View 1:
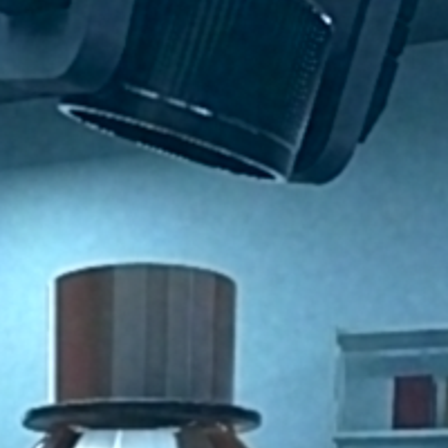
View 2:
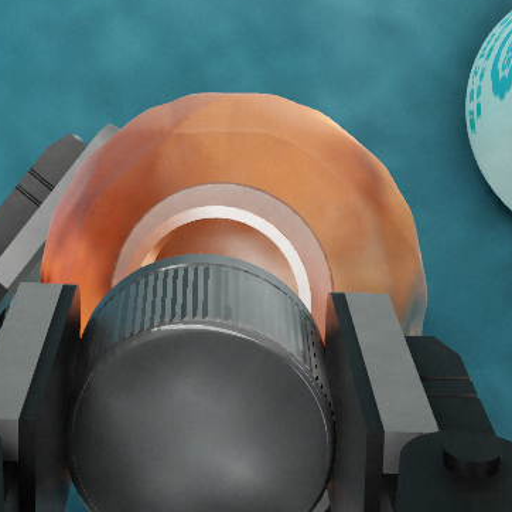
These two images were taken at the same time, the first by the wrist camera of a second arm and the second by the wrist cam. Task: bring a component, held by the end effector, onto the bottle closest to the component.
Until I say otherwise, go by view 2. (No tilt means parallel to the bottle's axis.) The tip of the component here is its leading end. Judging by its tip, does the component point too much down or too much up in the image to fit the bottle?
up
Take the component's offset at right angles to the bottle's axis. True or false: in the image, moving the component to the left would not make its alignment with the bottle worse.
False
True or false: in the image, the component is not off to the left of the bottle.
False
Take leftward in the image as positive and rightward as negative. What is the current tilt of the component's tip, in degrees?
2°
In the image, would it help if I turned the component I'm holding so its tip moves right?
Yes
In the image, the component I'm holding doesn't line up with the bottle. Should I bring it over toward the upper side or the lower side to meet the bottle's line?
upper
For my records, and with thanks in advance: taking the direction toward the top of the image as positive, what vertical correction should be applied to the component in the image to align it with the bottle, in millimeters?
+7 mm
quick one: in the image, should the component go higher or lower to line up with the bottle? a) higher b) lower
a
